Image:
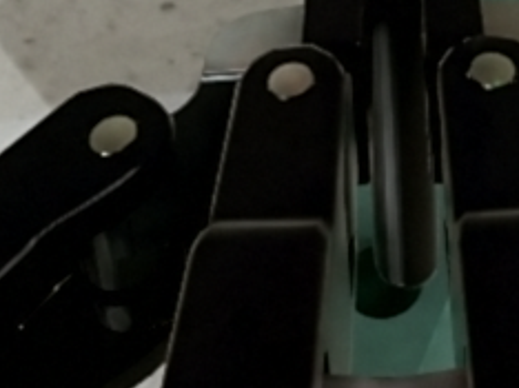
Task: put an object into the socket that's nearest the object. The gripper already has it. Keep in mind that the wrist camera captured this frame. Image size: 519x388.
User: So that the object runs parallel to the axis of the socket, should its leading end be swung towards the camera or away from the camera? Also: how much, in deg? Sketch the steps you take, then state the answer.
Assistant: If it were straight, the object would be seen about 40° from end-on
It's seen about 40° from end-on
Its rear end leans 40 - 40 = 0°
Final answer: 0°

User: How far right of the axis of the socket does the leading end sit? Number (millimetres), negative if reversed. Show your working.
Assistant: Leading end at [407, 265], socket at [382, 280]
Gap along the axis ≈ 2.7 mm
Pushed straight in, it lands at [408, 277]
Its miss has a component of 25.3 px right
Scale that way ≈ 6.11 px/mm
Offset = 25.3 / 6.11 = 4.1 mm
Final answer: +4.1

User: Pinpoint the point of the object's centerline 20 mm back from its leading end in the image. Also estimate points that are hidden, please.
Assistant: [402, 169]

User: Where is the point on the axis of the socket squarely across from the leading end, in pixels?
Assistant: [382, 267]
